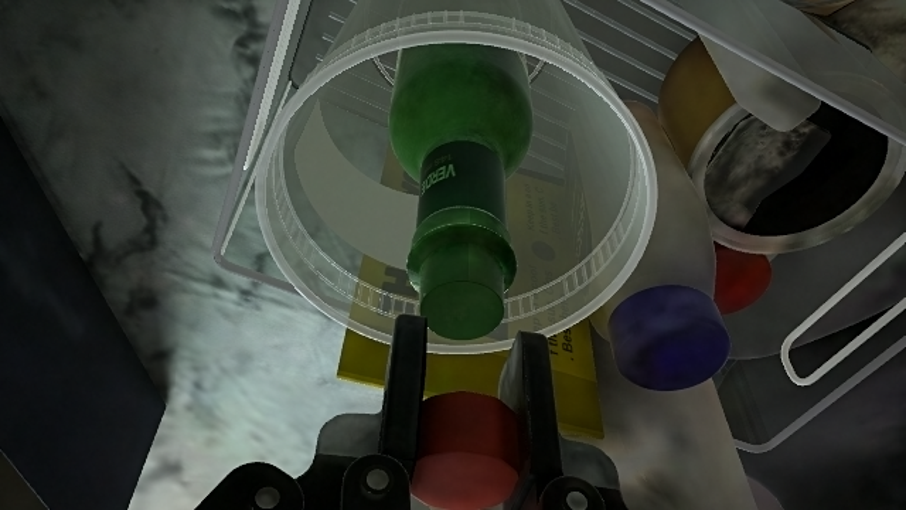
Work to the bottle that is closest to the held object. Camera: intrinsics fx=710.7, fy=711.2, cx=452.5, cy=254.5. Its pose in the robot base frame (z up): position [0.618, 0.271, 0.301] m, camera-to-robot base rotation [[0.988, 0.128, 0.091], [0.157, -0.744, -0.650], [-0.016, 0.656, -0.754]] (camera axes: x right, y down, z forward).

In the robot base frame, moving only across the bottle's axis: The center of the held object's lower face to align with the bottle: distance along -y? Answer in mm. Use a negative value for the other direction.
-7.3
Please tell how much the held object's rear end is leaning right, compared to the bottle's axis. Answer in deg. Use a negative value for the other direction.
+0.3
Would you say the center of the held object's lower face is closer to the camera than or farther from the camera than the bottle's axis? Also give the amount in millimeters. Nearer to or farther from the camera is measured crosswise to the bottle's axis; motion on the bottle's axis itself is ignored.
Farther, 7.4 mm
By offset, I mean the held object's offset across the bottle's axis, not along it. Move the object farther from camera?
No
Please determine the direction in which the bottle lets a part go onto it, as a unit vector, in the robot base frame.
[0.00, 0.00, -1.00]
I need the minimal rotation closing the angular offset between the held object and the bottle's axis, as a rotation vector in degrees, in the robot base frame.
[0, 0, 0]
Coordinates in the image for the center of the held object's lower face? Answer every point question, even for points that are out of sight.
(462, 423)
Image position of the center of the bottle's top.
(461, 312)
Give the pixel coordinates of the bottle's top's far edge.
(461, 341)
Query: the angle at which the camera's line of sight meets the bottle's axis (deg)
45.6°
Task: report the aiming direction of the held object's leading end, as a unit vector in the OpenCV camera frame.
[0.01, -0.66, 0.75]
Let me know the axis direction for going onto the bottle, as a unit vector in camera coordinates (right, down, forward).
[0.02, -0.66, 0.75]
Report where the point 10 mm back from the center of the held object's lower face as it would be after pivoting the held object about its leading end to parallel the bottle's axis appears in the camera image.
(462, 464)
